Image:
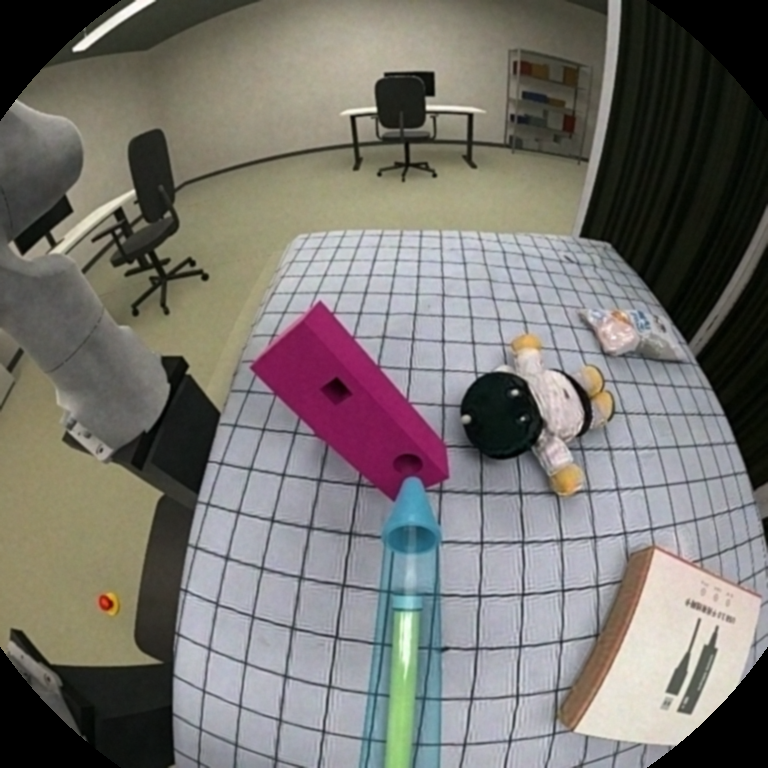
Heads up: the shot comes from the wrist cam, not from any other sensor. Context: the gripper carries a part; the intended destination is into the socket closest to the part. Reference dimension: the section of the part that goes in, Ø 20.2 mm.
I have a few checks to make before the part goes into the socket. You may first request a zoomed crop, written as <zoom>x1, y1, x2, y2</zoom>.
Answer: <zoom>300, 410, 470, 580</zoom>
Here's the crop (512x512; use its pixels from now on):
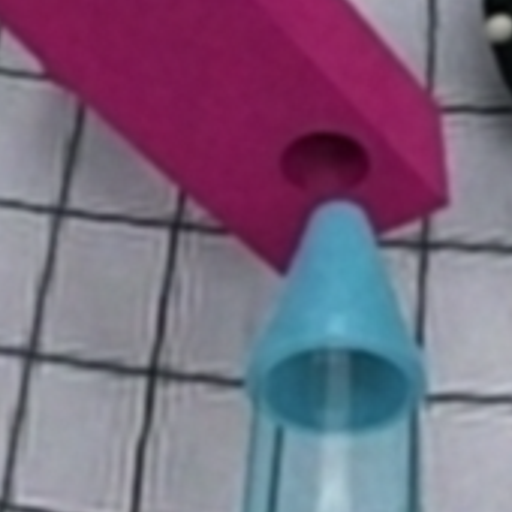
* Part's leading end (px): x=338, y=218
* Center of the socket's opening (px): x=325, y=164
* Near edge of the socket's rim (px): x=325, y=132
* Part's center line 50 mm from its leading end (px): x=335, y=409
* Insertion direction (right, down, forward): [0.08, -0.52, 0.85]
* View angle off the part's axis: 44.0°
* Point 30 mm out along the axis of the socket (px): x=321, y=266
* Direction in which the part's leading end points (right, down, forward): [0.08, -0.44, 0.89]
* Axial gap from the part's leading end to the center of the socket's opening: 19.4 mm
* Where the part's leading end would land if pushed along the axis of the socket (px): x=339, y=154

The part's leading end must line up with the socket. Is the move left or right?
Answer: Left

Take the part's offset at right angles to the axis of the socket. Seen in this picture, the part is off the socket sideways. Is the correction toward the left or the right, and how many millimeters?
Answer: Toward the left, 3.3 mm

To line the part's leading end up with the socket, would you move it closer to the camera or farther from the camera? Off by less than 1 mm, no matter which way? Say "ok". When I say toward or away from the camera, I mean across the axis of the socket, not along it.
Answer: Farther

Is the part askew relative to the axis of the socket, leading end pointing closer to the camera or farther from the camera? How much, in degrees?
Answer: Farther, 5.1°
